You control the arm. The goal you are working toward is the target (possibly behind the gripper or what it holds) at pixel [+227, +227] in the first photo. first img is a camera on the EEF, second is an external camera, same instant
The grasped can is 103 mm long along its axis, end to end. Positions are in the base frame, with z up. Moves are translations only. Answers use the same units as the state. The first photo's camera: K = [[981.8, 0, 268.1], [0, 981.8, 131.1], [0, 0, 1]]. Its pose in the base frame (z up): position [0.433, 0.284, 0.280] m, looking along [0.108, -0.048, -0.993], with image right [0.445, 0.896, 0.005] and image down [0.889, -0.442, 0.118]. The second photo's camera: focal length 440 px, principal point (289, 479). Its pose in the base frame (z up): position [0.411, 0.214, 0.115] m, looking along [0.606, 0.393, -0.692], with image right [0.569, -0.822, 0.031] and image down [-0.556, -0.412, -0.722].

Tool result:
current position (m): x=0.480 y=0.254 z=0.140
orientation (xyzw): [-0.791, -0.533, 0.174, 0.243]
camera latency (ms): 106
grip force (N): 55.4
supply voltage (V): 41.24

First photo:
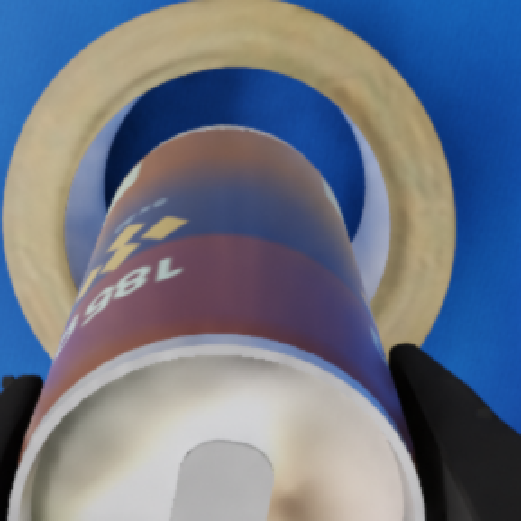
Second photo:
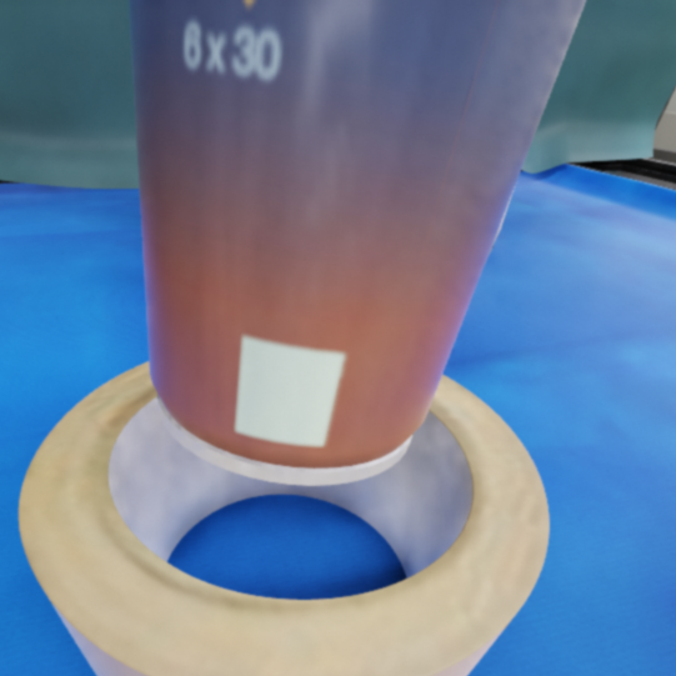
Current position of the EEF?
x=0.480 y=0.254 z=0.140
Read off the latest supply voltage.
41.24 V
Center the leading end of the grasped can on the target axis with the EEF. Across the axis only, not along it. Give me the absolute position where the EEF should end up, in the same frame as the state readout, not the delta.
x=0.481 y=0.253 z=0.140
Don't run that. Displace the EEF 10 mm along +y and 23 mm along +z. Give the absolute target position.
x=0.480 y=0.264 z=0.163
